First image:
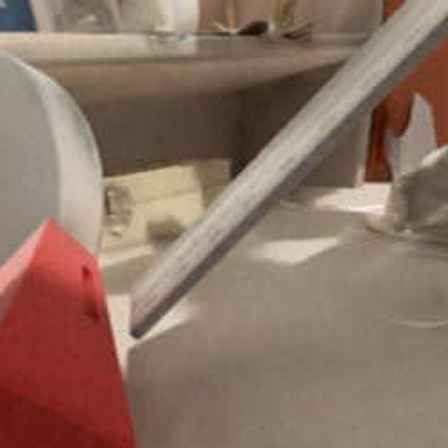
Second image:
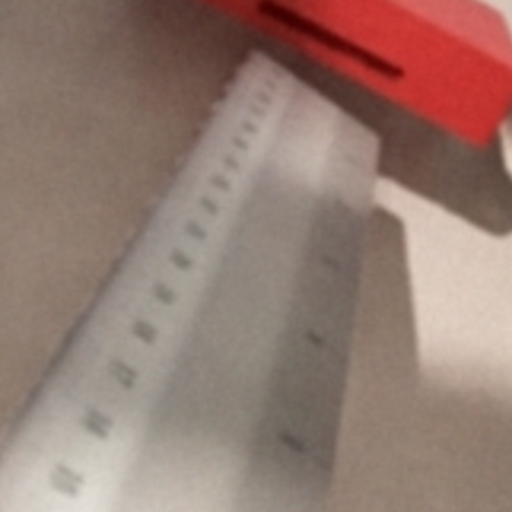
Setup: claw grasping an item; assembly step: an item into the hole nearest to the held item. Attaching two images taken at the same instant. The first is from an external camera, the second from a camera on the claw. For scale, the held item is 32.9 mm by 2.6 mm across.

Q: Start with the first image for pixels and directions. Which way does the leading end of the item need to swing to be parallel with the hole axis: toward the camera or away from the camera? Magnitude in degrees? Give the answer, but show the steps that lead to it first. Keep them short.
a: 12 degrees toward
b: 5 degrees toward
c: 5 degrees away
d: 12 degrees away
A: Leading end at (133, 311)
50 mm back along its center line: (283, 157)
If it were straight, that would be at (280, 165)
The difference has a component of 8.4 px toward the camera
At about 1.82 px/mm, that's 8.4 / 1.82 = 4.6 mm
Its tail end leans asin(4.6 / 50) = 5° that way, so its leading end points away from the camera
Answer: b

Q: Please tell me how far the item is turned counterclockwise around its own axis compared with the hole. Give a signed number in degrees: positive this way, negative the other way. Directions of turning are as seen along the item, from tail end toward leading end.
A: -7

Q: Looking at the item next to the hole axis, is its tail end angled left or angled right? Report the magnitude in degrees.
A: 1 degree left

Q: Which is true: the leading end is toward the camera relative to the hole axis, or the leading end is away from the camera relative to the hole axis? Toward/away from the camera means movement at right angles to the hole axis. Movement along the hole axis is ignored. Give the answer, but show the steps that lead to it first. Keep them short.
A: The first image: leading end at (133, 311), hole at (89, 289)
The second image: leading end at (314, 96), hole at (331, 40)
Let g be the gap along the axis, d the offset away from the first image's camera, and s the offset to the right in the first image
s ≈ 10.7 mm
In the first image it looks 3.3 mm out along the axis: 0.97 g + 0.23 d - 0.02 s = 3.3
In the second image it looks -2.6 mm across the axis (right is positive): 0.75 d - 0.67 s = -2.6
Solving: g = 2.2 mm, d = 6.1 mm
Answer: away
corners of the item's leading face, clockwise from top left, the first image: (129, 287), (136, 293), (137, 343), (127, 336)
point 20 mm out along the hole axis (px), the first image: (151, 226)
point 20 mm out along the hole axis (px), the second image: (329, 69)
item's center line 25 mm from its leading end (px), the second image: (302, 129)
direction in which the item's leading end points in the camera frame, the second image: [0.21, -0.33, 0.92]
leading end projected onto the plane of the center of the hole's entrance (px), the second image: (314, 93)
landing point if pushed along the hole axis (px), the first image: (127, 316)
